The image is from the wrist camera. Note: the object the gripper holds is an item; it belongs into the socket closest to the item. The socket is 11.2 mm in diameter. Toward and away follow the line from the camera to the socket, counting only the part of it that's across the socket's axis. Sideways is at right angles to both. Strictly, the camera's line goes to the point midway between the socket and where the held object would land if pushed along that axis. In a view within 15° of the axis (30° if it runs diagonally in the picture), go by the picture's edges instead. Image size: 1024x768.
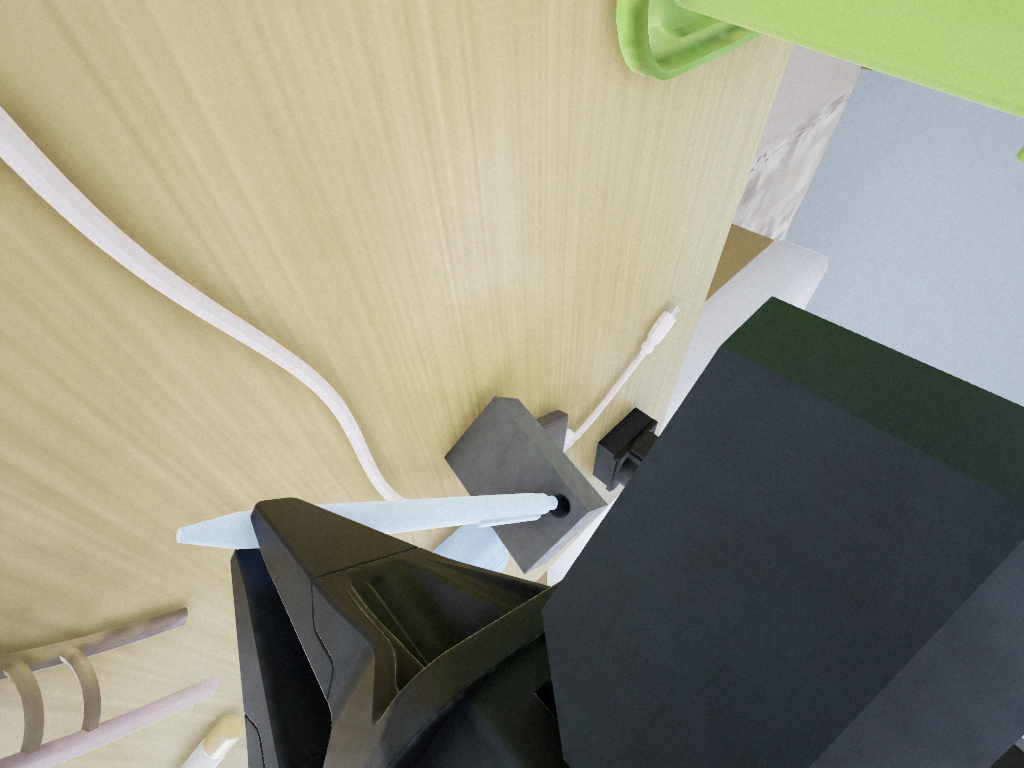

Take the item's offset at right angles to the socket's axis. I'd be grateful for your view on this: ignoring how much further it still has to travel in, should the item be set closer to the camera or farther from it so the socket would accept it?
closer
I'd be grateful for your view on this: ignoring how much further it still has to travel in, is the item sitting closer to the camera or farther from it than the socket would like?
farther
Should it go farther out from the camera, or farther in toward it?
Farther in toward the camera, 2 mm.
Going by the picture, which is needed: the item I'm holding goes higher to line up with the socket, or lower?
lower
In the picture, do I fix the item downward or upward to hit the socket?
Fix it downward in the picture.
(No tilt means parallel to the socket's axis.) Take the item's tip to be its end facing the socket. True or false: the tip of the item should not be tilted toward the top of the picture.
False
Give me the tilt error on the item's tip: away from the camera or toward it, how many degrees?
Toward the camera, 3.7°
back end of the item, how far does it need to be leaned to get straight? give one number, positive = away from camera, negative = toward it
-3.7°
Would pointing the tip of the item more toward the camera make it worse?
Yes
